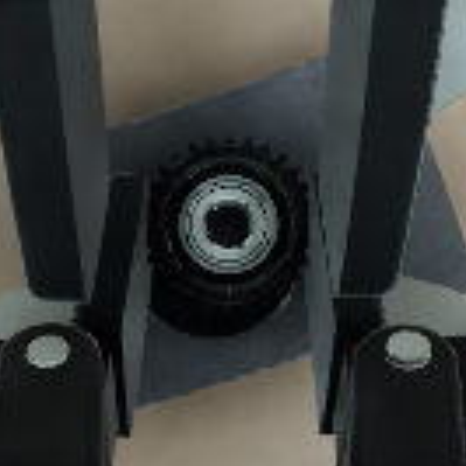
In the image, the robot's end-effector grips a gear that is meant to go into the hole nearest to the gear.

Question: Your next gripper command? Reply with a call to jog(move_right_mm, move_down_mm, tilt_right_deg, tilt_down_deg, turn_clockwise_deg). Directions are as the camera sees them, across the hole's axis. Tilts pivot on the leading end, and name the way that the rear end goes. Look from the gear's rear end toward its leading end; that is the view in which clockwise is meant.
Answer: jog(-2.6, 5.0, 1, 0, 0)
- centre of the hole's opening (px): (213, 256)
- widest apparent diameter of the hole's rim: 177 px
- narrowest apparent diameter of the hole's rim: 171 px
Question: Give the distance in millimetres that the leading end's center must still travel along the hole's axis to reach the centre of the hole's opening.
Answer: Can't tell exactly when looking along the axis: roughly 0 to 3 mm. A side view would settle it.
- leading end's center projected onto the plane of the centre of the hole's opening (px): (228, 226)
